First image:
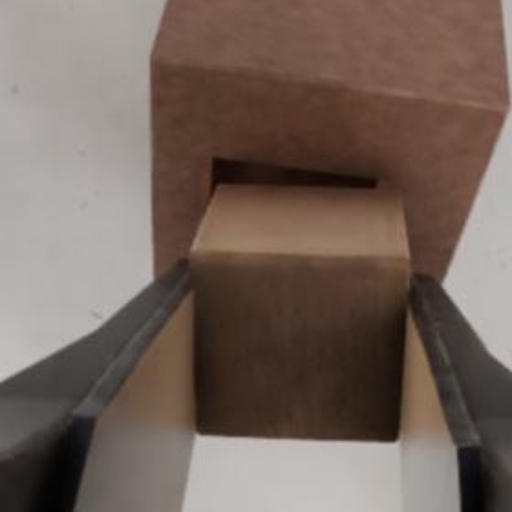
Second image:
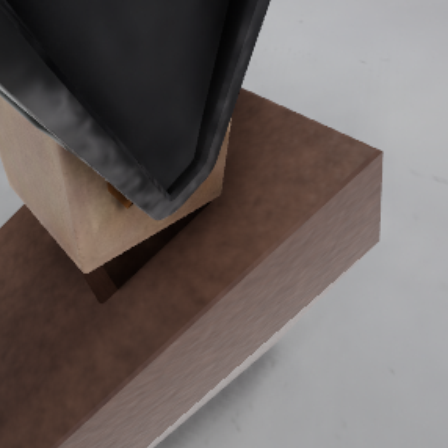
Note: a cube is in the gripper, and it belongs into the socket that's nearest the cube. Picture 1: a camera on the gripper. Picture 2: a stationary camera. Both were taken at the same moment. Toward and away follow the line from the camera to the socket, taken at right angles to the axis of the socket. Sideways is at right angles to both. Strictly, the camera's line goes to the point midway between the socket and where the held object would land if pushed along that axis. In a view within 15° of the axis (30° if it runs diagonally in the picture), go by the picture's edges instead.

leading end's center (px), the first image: (306, 269)
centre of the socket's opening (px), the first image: (289, 227)
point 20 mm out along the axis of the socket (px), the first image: (277, 323)
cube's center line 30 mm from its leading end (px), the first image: (297, 352)
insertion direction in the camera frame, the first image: [0.04, -0.77, 0.64]
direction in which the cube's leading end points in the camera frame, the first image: [-0.01, -0.33, 0.94]
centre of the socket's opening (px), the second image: (119, 202)
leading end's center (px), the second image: (108, 191)
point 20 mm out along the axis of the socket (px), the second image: (65, 152)
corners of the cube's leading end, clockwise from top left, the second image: (9, 186), (123, 136), (222, 196), (85, 277)
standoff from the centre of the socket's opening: 9 mm
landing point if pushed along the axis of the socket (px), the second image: (129, 210)
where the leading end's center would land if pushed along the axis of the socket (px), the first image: (310, 228)
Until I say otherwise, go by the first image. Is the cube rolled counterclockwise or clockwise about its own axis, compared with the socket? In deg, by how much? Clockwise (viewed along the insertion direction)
counterclockwise, 7 deg
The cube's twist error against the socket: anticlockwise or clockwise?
The twist error is anticlockwise.
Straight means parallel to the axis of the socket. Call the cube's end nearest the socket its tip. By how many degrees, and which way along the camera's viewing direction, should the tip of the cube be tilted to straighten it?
31° toward the camera
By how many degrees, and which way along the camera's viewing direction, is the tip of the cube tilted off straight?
31° away from the camera
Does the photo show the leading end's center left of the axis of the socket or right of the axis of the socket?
right
